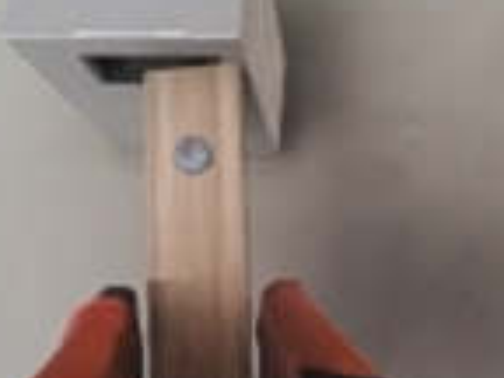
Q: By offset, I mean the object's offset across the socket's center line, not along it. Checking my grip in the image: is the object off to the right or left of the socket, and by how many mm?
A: Right, 7.5 mm

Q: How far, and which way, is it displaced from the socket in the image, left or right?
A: 7.5 mm right

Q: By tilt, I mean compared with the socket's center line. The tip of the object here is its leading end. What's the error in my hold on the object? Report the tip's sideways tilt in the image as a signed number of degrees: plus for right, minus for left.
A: -8°

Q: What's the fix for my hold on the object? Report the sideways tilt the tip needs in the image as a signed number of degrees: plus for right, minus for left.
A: 8°

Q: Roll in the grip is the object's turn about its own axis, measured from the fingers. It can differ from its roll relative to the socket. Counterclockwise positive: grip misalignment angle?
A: +10°

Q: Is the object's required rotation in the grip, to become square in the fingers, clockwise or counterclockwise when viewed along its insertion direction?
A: Clockwise

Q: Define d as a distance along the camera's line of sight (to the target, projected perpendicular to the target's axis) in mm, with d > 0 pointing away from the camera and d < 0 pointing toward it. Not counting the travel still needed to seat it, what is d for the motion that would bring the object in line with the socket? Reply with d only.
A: 4.5

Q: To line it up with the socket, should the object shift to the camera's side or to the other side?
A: the other side

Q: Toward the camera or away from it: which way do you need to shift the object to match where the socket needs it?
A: Away
